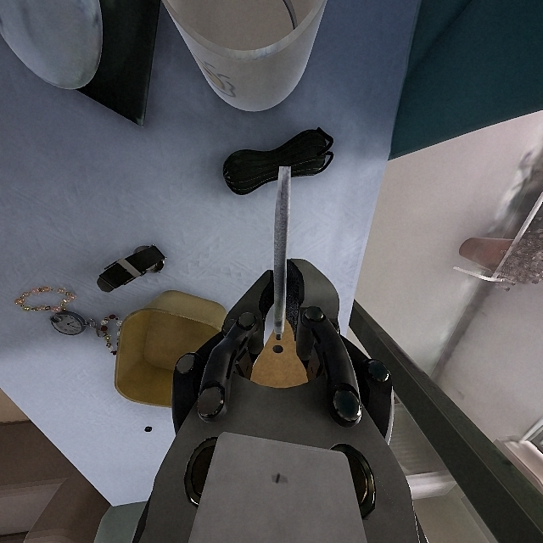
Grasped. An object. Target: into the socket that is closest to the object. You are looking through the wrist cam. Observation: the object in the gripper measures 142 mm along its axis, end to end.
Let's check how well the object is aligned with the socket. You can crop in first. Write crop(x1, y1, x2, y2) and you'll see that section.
crop(230, 290, 330, 390)
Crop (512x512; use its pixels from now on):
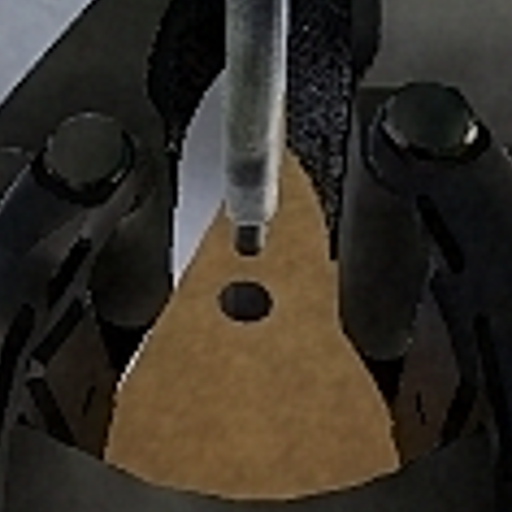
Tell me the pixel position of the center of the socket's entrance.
[245, 301]
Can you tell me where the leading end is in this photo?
[248, 243]
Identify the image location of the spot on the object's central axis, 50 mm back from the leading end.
[256, 40]
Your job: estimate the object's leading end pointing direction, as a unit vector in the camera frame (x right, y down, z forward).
[0.00, 0.85, 0.52]
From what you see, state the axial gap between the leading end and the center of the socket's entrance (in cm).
1.86 cm
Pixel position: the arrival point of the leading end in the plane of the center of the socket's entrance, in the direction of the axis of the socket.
[243, 316]
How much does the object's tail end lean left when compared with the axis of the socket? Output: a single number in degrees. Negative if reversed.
1.4
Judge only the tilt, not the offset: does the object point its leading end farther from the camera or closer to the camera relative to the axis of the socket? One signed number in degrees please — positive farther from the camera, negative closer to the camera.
9.4
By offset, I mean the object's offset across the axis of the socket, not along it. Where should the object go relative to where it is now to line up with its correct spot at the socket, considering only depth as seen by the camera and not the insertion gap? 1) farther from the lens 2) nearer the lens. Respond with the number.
1
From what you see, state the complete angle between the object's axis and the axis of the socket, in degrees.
9.5 degrees
